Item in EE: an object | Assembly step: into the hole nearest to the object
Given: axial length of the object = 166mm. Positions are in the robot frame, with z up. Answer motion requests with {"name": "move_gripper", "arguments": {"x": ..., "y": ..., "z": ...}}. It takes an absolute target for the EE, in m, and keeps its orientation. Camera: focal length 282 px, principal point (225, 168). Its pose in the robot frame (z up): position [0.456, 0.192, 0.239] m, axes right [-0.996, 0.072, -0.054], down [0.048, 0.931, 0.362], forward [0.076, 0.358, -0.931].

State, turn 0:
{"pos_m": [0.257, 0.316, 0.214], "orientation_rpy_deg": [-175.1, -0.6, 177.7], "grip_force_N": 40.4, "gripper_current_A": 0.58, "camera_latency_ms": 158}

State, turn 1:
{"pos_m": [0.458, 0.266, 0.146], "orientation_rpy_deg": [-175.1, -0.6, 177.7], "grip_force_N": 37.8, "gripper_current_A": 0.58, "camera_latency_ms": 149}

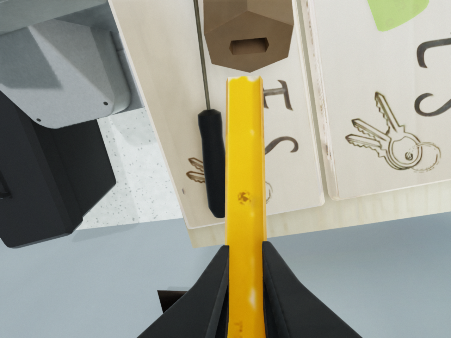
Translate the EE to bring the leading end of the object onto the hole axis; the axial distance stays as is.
{"name": "move_gripper", "arguments": {"x": 0.455, "y": 0.272, "z": 0.137}}

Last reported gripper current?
0.58 A

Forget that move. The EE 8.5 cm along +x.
{"name": "move_gripper", "arguments": {"x": 0.543, "y": 0.266, "z": 0.146}}

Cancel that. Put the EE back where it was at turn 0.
{"name": "move_gripper", "arguments": {"x": 0.257, "y": 0.316, "z": 0.214}}
